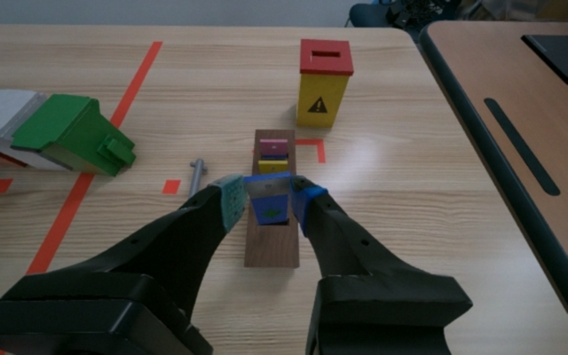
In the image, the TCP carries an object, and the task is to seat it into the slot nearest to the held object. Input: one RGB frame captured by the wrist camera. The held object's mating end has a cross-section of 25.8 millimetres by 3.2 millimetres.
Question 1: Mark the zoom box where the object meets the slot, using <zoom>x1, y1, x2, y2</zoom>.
<zoom>220, 140, 320, 240</zoom>
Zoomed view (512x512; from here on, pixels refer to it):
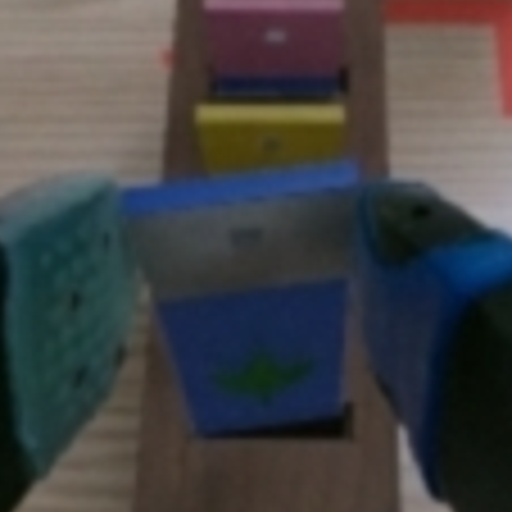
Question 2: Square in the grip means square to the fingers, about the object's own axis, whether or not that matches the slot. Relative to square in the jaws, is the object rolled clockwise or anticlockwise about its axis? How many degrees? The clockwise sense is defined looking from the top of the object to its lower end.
anticlockwise, 8°
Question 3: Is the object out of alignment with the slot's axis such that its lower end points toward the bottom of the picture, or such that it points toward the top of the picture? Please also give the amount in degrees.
down, 5°
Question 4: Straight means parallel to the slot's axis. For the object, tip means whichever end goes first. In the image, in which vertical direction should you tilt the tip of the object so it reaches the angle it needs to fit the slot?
Up
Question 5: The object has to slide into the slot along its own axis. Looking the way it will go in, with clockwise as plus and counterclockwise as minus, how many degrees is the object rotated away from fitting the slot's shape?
-8°
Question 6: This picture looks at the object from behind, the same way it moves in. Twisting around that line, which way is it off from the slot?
Counterclockwise.
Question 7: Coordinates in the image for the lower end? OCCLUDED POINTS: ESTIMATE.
(267, 417)
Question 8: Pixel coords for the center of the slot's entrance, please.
(269, 422)
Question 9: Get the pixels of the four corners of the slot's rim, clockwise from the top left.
(189, 404), (350, 404), (350, 441), (187, 441)
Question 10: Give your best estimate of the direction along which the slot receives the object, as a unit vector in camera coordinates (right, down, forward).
[-0.01, 0.45, 0.89]
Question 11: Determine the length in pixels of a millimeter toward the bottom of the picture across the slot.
5.7
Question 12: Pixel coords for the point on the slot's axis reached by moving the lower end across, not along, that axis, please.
(268, 418)
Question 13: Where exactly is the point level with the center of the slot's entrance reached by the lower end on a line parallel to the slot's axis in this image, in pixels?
(268, 421)
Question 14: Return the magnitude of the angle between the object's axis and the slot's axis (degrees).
5°
